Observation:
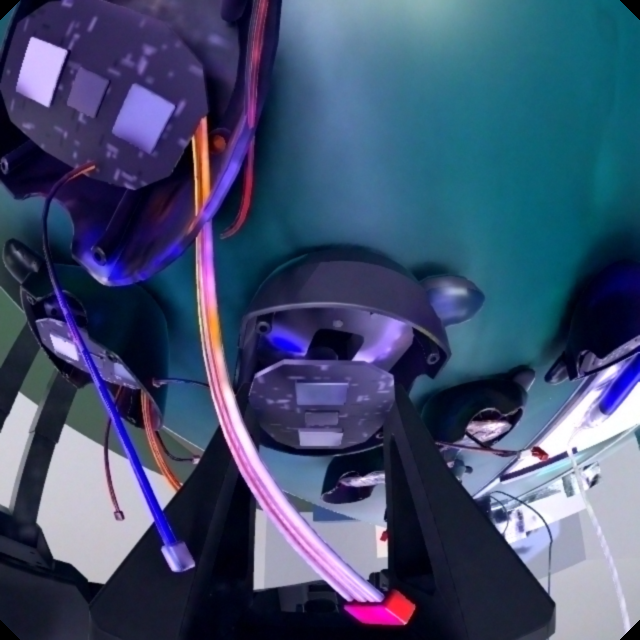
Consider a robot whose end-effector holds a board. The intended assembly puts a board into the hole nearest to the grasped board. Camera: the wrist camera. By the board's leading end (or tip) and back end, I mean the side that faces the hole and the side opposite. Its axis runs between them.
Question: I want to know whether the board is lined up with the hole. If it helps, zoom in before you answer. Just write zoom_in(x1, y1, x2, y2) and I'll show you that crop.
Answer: zoom_in(250, 230, 520, 500)
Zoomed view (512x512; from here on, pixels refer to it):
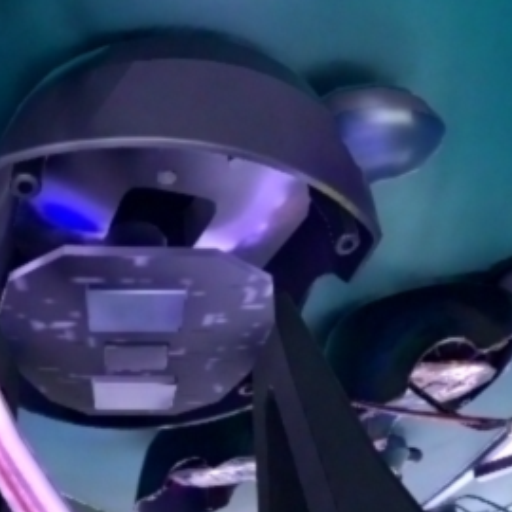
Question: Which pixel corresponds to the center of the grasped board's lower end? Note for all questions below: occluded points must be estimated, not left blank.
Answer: x=134, y=236
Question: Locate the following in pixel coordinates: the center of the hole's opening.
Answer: x=161, y=221
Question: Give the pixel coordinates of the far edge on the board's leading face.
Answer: x=135, y=253
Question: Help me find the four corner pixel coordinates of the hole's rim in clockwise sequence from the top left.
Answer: x=128, y=182, x=224, y=201, x=188, y=254, x=102, y=240
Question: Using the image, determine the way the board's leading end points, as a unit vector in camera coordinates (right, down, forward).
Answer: [-0.01, -0.75, 0.66]
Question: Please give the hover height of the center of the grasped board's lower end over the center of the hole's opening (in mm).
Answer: 13 mm
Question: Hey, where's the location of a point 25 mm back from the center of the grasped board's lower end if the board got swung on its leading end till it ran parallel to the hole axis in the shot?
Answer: x=135, y=359
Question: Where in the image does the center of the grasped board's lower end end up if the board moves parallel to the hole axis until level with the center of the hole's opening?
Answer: x=134, y=184
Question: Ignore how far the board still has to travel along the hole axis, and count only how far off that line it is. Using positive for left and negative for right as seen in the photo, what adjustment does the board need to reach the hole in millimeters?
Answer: -5 mm
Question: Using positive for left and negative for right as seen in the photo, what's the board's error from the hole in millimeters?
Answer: +5 mm
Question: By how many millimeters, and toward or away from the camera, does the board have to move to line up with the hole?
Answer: 13 mm away from the camera.
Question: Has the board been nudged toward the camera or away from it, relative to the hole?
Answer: Toward it
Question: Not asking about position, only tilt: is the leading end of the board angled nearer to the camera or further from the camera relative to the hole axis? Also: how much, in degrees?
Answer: nearer, 1°
